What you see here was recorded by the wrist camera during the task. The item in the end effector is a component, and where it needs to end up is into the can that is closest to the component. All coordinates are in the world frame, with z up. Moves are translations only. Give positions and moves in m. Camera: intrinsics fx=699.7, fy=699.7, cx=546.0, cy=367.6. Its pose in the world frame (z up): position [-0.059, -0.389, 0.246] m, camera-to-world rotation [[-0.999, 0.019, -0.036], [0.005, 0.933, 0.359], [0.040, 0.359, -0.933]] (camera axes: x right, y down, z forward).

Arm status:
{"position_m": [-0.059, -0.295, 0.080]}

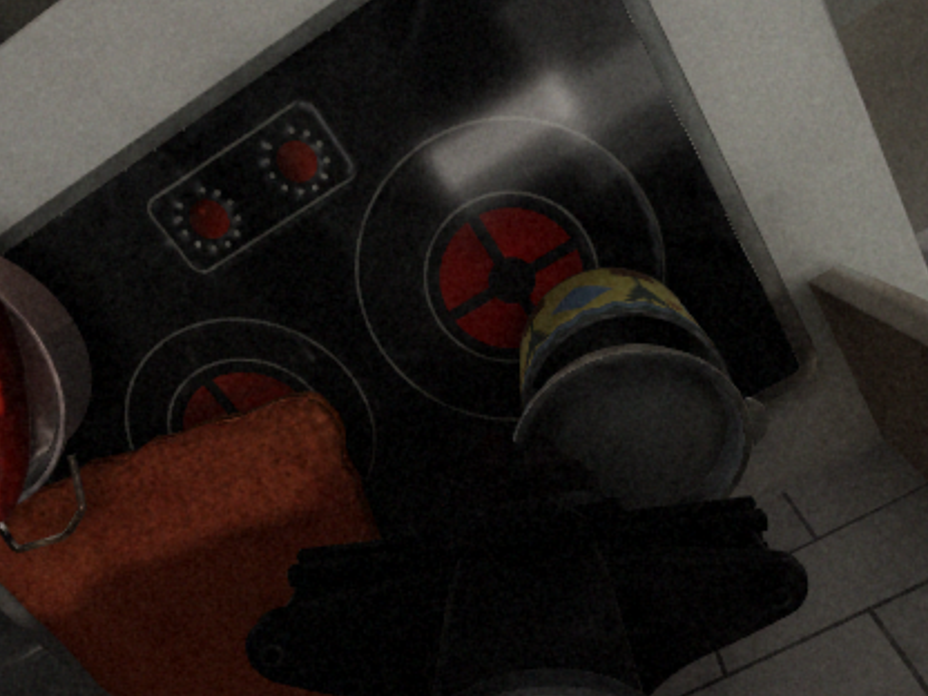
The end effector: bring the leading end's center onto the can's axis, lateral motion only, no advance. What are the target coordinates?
[-0.061, -0.296, 0.080]
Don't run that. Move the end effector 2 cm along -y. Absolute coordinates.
[-0.059, -0.315, 0.080]
